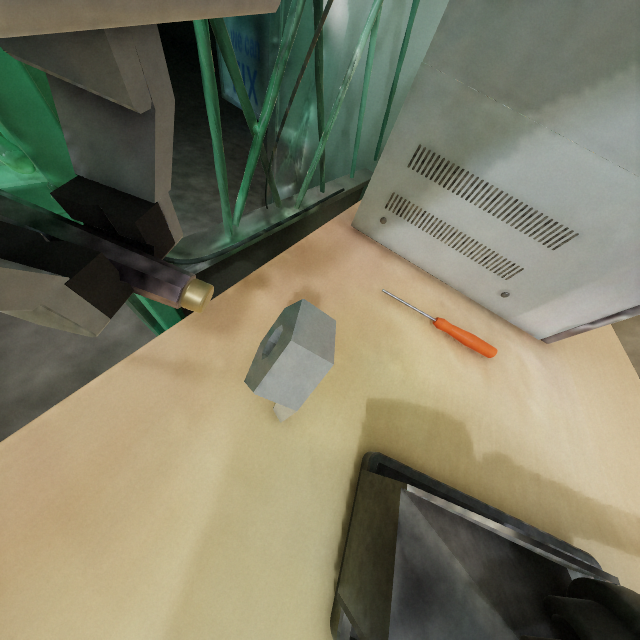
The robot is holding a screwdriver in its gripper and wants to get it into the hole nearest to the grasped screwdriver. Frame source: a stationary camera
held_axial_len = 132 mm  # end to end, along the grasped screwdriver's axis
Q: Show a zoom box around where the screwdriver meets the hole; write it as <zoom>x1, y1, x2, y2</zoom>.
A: <zoom>90, 210, 350, 470</zoom>
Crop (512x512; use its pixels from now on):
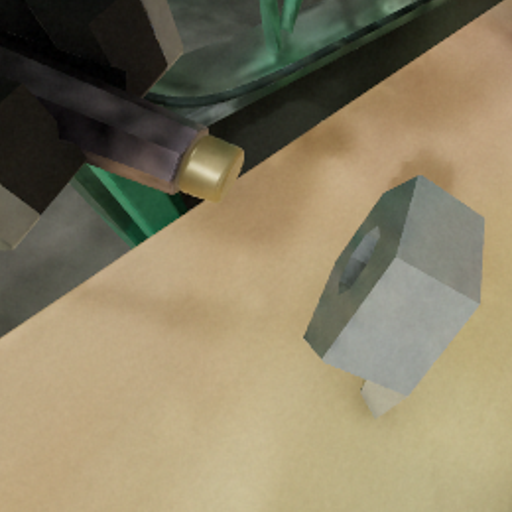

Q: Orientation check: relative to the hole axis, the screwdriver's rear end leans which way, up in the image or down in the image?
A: down

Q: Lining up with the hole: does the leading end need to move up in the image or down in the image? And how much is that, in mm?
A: 2.2 mm down

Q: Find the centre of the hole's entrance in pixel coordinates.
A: (358, 259)

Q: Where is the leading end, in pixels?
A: (232, 177)

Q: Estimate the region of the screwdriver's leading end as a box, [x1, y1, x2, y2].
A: [217, 149, 246, 205]

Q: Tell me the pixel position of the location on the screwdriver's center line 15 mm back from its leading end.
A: (126, 134)

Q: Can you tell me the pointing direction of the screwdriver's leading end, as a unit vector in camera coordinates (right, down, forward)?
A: [0.85, 0.39, 0.36]

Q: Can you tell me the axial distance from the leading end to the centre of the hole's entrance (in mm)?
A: 26.4

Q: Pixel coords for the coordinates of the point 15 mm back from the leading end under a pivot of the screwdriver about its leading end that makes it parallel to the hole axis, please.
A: (132, 122)

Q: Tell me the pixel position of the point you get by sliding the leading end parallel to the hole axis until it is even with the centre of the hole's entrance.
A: (370, 253)

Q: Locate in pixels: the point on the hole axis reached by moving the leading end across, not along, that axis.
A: (229, 190)
